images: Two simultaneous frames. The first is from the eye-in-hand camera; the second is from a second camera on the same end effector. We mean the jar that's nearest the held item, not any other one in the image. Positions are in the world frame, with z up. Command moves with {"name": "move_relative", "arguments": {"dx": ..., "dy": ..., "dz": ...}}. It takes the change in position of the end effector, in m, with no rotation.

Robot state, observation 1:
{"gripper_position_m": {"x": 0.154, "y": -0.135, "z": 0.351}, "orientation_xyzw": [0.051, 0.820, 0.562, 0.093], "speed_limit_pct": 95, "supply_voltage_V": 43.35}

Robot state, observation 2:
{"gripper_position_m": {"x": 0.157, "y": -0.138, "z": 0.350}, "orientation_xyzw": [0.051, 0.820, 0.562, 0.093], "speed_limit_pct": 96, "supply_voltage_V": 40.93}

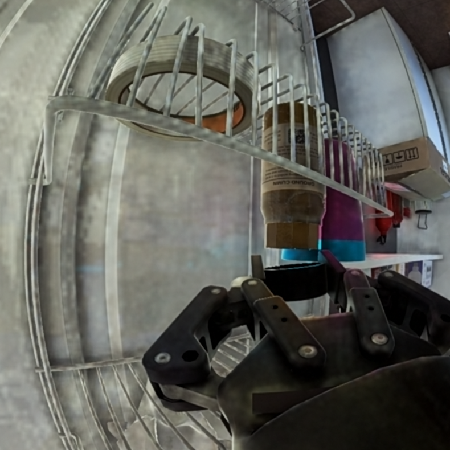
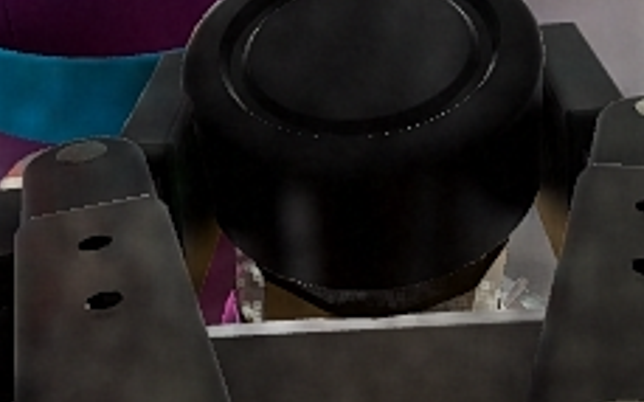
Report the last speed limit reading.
96%
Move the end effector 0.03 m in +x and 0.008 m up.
{"name": "move_relative", "arguments": {"dx": 0.030, "dy": 0.000, "dz": 0.008}}
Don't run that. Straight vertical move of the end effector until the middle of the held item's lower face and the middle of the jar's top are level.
{"name": "move_relative", "arguments": {"dx": 0.000, "dy": 0.000, "dz": -0.011}}
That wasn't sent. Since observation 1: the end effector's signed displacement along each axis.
{"x": 0.003, "y": -0.003, "z": -0.001}
